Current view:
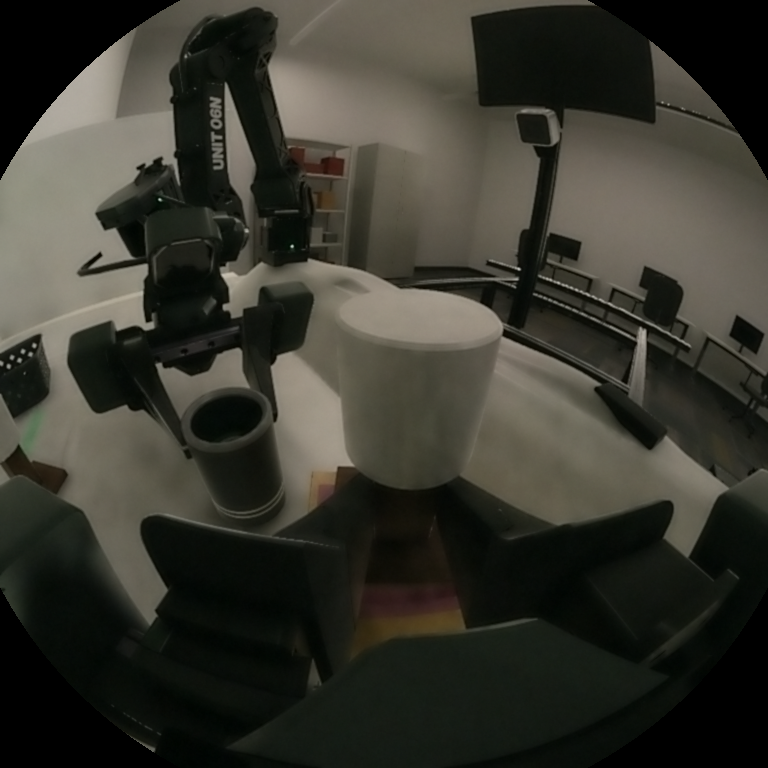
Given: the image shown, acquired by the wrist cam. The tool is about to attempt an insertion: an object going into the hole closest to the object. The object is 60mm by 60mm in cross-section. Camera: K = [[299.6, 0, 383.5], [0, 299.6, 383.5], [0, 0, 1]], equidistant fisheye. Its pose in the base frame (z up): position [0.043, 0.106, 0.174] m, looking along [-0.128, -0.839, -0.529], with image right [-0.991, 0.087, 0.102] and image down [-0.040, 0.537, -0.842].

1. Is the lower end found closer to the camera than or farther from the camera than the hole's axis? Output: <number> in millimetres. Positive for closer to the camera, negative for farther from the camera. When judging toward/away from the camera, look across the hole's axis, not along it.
0

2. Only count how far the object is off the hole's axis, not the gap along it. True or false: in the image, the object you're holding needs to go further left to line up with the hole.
True

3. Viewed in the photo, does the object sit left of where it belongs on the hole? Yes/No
No

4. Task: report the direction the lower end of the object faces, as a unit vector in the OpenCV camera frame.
[-0.02, 0.84, 0.54]

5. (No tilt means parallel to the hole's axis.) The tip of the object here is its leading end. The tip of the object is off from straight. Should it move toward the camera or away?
toward

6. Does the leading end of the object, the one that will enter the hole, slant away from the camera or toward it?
away

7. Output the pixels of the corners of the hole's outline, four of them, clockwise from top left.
[330, 494], [440, 493], [466, 594], [327, 604]

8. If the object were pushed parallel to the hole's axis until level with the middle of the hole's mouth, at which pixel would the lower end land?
[394, 545]

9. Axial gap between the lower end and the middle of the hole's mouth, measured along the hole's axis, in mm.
18 mm

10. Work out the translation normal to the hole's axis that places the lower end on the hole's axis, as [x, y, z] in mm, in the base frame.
[0.8, -0.7, 0.0]

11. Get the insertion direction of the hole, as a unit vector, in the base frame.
[0.00, 0.00, -1.00]

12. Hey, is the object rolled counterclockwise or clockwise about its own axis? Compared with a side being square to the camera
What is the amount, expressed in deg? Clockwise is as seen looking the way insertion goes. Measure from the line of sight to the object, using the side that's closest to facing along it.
8° counterclockwise

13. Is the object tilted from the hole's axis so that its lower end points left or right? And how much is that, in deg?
5° right

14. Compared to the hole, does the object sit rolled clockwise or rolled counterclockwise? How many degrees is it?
5° clockwise

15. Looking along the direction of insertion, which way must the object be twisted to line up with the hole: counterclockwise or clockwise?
counterclockwise

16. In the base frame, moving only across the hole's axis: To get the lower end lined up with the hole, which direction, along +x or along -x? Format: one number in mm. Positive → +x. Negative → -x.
1

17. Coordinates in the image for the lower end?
[400, 527]

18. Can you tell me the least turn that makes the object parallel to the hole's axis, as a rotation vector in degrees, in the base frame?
[0, -5, 0]

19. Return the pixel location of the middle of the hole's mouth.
[392, 544]

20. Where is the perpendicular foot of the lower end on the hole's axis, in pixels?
[397, 525]

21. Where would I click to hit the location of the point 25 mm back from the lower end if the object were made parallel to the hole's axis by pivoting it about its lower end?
[409, 494]
